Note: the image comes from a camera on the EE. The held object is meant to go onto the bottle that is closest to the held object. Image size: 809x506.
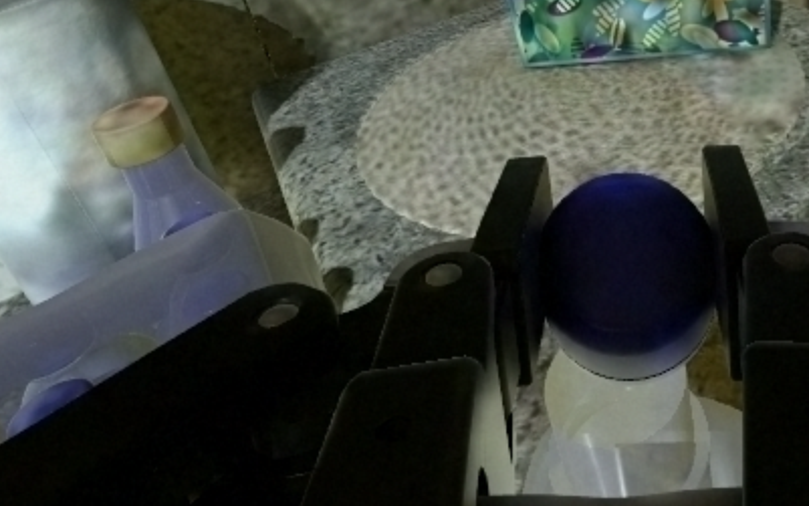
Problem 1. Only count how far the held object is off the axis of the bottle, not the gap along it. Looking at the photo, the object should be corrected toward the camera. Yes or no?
Yes
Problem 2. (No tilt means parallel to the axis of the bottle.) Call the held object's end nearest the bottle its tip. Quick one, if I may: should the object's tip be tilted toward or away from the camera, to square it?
Toward
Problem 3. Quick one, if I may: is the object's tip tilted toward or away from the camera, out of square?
Away
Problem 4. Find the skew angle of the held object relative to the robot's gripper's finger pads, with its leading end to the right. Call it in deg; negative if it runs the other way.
1
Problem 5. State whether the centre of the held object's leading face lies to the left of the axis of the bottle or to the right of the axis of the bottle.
Right
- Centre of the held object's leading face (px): (630, 293)
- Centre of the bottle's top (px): (614, 377)
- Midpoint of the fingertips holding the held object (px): (624, 198)
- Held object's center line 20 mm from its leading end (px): (622, 249)
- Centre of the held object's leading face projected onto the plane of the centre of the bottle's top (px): (639, 342)
